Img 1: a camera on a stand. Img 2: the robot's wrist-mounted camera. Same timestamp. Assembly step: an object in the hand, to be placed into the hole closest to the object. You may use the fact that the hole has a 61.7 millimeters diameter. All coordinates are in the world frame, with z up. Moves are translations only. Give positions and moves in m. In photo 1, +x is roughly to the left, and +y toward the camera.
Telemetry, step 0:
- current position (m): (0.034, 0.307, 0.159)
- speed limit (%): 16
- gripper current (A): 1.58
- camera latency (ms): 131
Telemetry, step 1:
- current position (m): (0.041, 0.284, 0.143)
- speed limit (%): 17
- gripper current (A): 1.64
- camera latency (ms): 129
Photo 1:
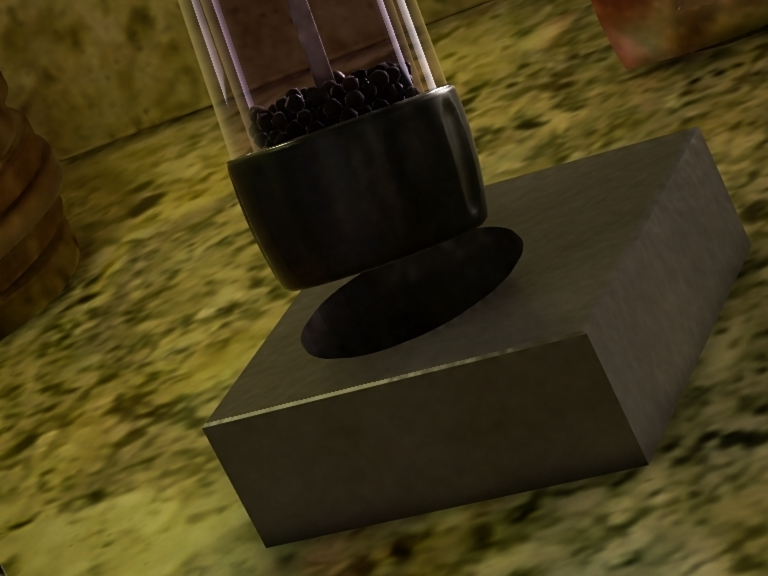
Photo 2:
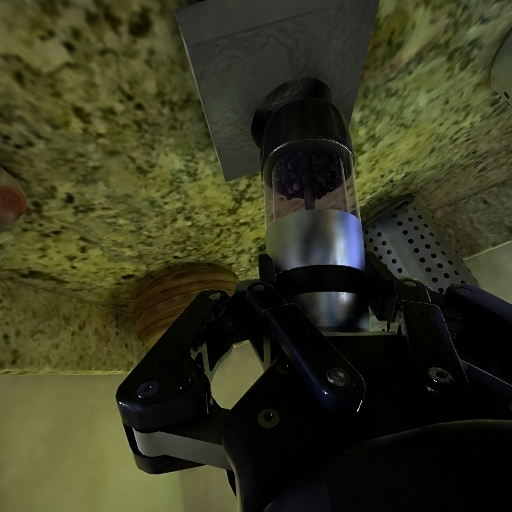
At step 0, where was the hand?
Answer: (0.034, 0.307, 0.159)

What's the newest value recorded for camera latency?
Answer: 129 ms

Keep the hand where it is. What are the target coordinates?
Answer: (0.041, 0.284, 0.143)
